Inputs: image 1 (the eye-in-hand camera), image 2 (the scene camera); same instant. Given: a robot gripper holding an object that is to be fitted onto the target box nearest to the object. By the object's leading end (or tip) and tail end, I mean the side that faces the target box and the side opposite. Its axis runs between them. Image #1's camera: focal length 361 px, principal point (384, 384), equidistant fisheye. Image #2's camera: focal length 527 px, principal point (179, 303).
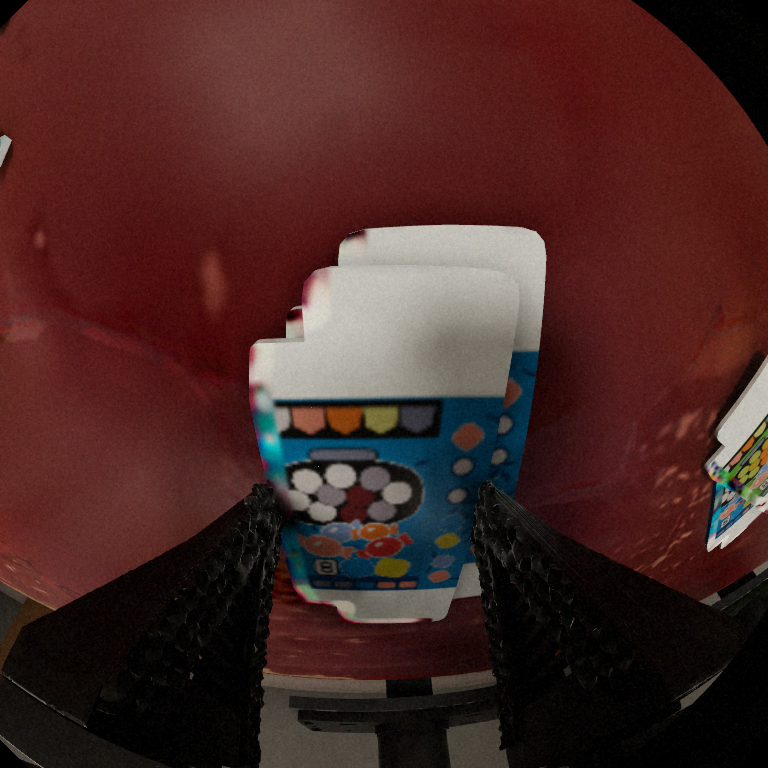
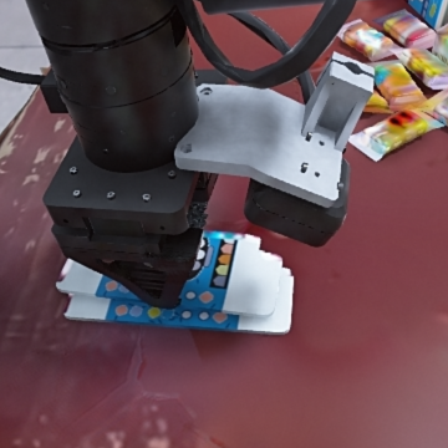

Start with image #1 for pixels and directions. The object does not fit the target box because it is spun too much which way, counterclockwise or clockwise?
clockwise
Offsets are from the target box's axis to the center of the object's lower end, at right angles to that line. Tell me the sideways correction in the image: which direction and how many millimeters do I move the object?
Right, 12 mm
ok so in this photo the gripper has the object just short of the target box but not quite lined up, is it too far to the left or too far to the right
too far to the left
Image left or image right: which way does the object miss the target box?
Image left
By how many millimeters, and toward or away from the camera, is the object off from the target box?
7 mm away from the camera.
